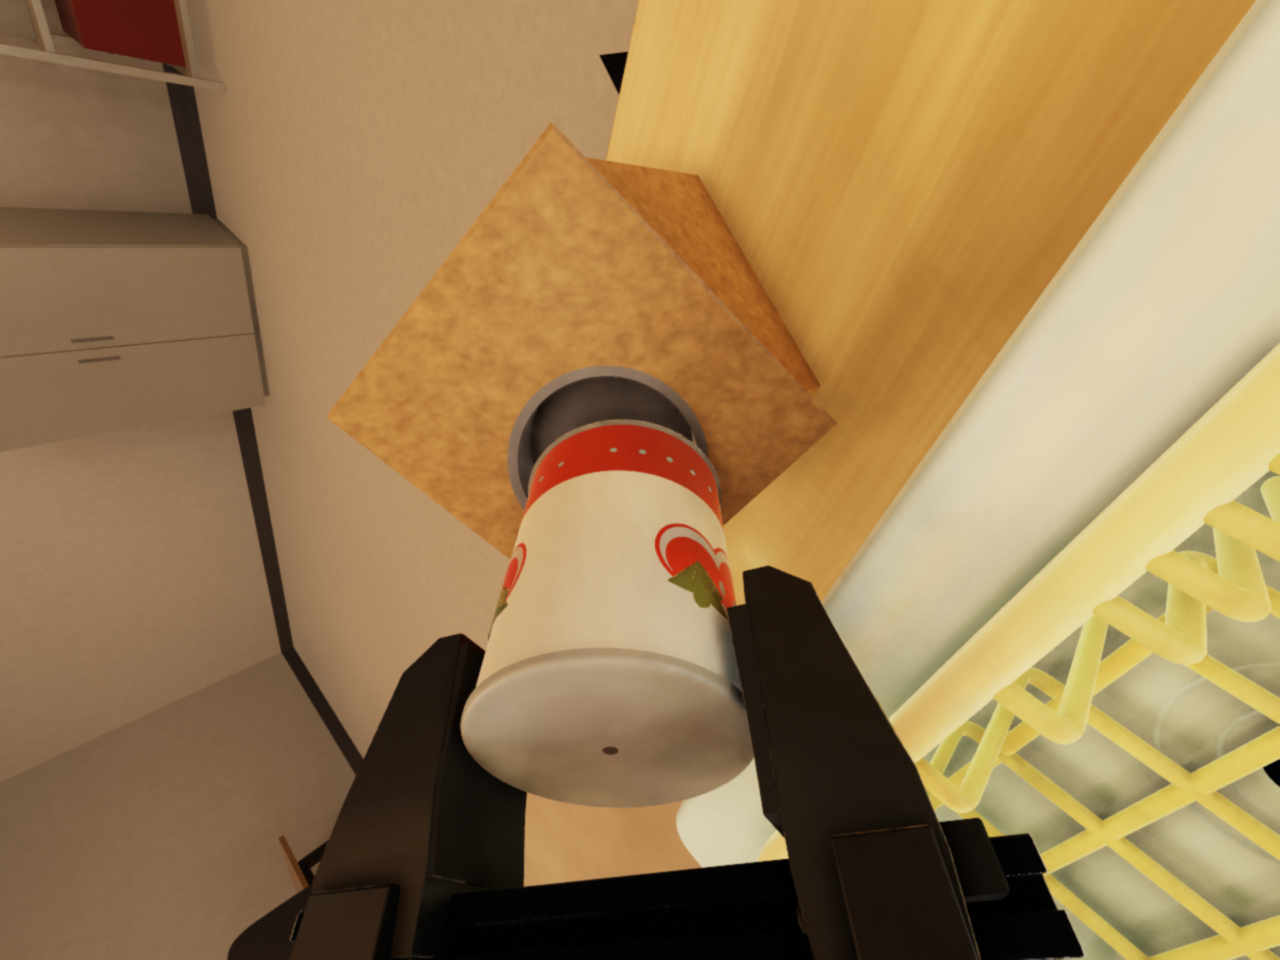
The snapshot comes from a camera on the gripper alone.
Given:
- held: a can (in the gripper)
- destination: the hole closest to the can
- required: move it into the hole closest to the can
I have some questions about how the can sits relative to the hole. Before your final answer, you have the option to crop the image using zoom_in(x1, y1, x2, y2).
zoom_in(330, 360, 920, 950)
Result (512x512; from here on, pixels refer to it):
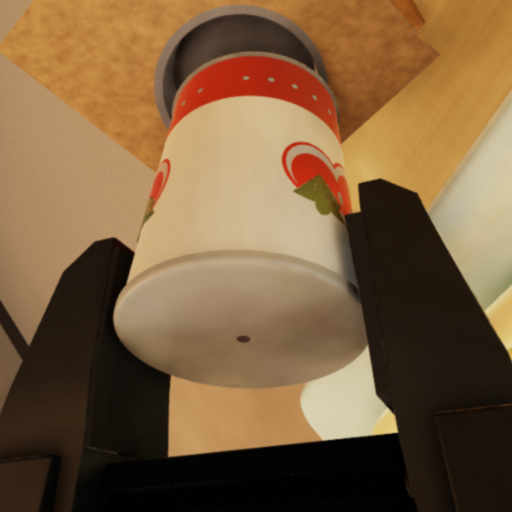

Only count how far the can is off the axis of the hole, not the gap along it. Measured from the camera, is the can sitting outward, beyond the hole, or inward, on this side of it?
Outward

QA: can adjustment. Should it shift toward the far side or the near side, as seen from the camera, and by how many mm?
Near side, 3.3 mm

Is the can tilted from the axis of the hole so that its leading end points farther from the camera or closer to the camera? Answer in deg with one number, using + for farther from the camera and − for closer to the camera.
-17.0

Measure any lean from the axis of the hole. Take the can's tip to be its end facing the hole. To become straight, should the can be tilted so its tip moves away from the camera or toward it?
It should be tilted so its tip moves away from the camera.

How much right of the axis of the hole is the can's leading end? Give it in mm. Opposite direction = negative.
5.0

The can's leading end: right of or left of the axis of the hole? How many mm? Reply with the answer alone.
5.0 mm right
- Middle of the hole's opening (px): (241, 92)
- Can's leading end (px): (255, 122)
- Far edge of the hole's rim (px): (234, 162)
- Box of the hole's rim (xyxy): [163, 14, 319, 162]
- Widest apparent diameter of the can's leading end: 167 px
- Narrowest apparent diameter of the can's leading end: 128 px
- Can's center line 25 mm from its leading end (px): (251, 191)
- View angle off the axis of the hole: 19.9 degrees
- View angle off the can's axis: 40.3 degrees
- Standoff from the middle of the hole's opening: 13.7 mm
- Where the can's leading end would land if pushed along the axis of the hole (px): (256, 104)
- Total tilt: 17.0 degrees
